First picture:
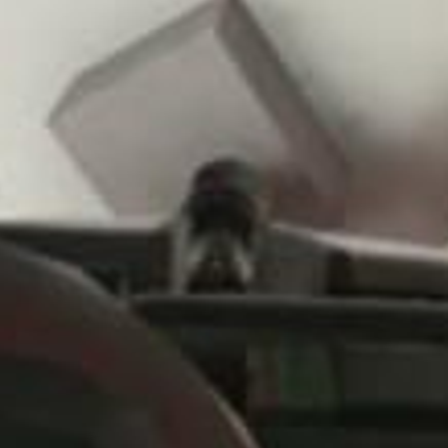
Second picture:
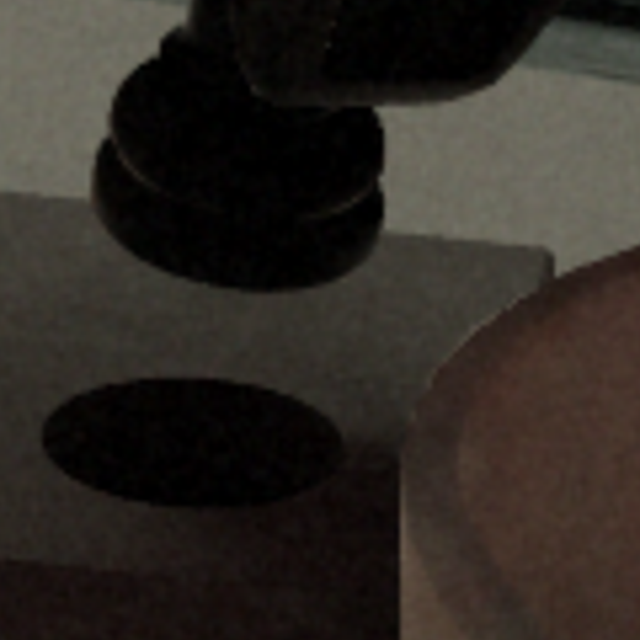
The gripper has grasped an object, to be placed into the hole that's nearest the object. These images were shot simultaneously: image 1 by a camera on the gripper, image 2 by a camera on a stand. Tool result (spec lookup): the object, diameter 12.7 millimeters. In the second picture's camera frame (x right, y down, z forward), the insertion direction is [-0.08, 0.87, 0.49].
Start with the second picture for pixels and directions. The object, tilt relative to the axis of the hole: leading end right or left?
left

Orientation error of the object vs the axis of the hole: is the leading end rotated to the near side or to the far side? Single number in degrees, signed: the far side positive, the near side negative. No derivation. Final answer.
5.4

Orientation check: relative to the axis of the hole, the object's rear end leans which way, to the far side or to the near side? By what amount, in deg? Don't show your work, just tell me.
5.4° to the near side

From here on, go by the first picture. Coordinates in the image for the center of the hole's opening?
(230, 195)

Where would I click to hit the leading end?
(220, 216)

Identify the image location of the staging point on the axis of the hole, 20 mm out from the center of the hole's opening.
(209, 263)

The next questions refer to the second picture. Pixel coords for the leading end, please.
(233, 223)

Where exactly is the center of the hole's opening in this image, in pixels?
(193, 441)

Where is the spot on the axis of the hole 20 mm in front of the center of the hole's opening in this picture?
(211, 18)

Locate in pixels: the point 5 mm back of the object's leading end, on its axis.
(249, 122)

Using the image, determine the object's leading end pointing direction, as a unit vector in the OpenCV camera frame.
[-0.19, 0.81, 0.56]

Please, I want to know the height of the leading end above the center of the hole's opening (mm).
10

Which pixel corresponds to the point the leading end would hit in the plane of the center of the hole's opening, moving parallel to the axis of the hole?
(224, 428)

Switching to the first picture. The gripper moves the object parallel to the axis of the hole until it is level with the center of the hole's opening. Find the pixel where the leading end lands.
(231, 184)
